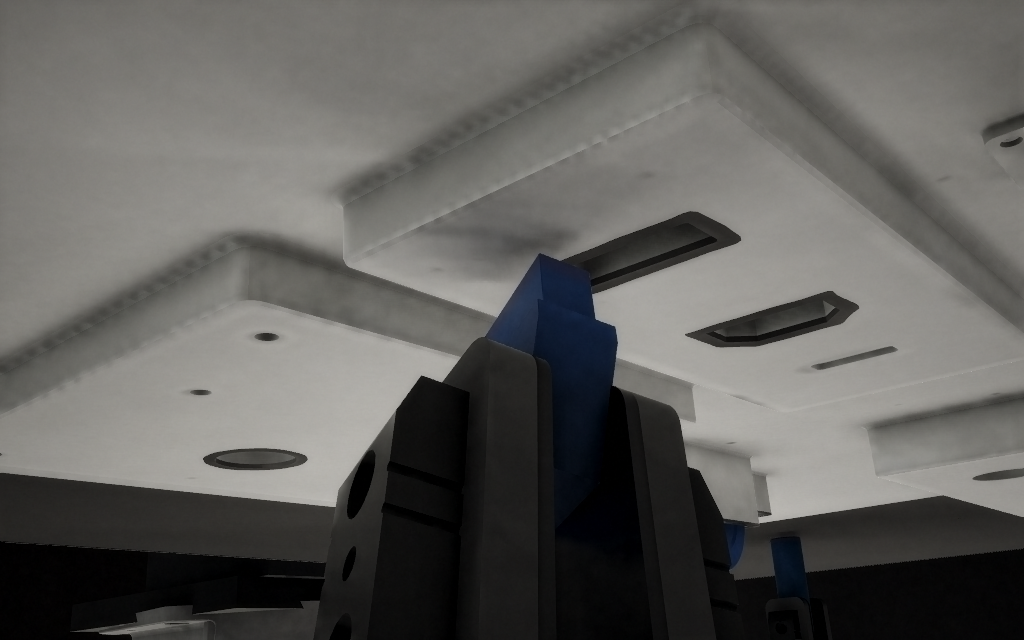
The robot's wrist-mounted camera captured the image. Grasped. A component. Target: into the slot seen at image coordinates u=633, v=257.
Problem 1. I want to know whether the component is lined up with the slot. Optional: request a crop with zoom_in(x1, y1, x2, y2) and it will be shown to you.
zoom_in(130, 0, 740, 610)
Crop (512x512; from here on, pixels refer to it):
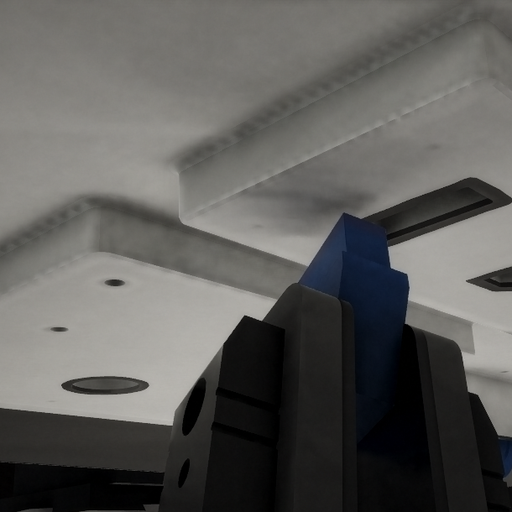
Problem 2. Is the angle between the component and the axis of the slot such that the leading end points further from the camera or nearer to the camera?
further
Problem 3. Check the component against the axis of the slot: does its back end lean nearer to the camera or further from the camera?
nearer
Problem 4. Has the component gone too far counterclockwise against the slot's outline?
Yes
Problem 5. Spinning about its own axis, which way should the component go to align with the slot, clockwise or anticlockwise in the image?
It should go clockwise.
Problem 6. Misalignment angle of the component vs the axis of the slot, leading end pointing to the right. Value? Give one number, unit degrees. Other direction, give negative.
-1
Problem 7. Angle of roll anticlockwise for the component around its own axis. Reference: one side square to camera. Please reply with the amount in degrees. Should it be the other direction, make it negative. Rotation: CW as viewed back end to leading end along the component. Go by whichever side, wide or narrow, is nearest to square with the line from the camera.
-29
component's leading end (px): (333, 265)
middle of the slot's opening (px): (422, 216)
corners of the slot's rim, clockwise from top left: (353, 229), (467, 186), (495, 202), (384, 241)
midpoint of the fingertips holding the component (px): (338, 397)
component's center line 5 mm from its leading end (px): (335, 290)
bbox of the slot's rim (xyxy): [353, 186, 495, 241]
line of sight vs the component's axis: 43 degrees
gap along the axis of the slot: 6.6 mm
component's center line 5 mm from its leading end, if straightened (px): (336, 299)
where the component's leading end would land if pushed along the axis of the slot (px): (330, 222)
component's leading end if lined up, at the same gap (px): (427, 258)
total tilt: 27 degrees
